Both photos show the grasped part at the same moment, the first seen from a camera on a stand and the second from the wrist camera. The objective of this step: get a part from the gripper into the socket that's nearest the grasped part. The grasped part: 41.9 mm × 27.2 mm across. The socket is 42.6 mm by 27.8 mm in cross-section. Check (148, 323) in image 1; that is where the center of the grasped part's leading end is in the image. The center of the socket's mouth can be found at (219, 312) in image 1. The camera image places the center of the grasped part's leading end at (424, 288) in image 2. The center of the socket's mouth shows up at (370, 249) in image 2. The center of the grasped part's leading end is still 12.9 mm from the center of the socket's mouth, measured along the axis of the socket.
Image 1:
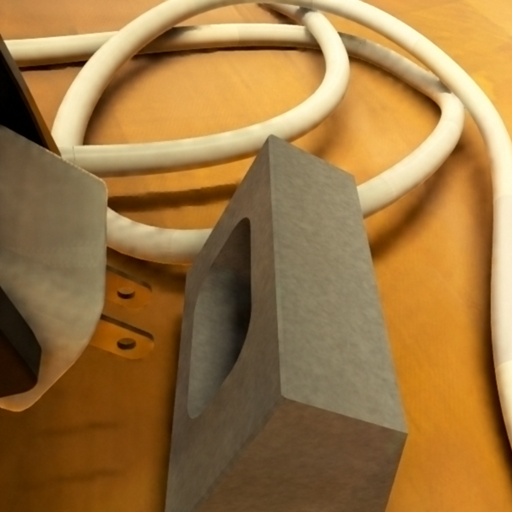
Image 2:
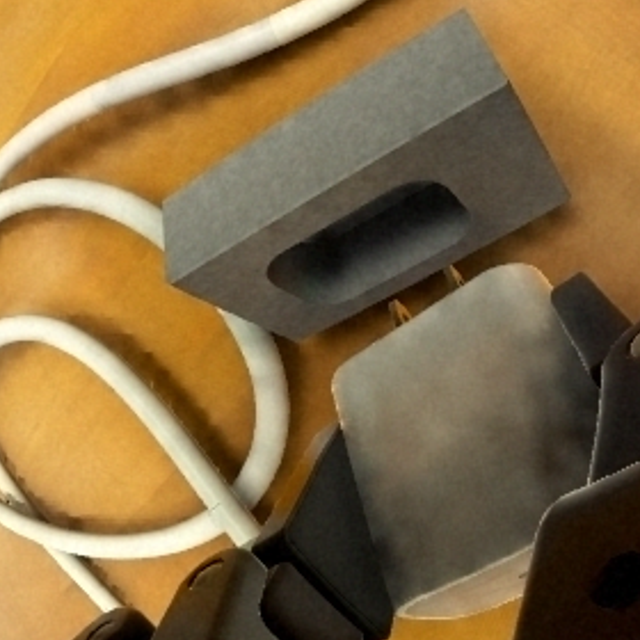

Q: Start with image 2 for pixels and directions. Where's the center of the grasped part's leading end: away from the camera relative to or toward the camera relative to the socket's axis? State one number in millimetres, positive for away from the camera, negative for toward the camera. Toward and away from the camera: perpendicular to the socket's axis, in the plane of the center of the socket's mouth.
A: -1.1
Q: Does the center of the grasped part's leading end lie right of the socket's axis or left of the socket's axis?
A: Right
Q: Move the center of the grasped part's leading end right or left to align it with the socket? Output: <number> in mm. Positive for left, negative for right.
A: 7.9
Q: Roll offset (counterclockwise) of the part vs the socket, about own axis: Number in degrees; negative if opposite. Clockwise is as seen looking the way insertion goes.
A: 0
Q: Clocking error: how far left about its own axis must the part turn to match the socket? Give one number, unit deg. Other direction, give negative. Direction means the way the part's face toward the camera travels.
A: 0
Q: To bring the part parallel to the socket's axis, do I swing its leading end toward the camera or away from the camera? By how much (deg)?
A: 14 deg toward
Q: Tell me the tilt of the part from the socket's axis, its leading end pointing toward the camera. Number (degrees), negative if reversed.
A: -14
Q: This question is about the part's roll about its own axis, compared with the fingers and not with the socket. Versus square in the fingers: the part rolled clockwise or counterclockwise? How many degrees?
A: 0 deg
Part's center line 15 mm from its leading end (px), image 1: (68, 291)
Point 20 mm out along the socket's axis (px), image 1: (117, 277)
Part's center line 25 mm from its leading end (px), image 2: (467, 390)
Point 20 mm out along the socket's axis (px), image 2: (396, 334)
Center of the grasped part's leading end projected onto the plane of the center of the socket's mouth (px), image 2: (406, 235)
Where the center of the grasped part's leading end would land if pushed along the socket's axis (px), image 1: (214, 345)
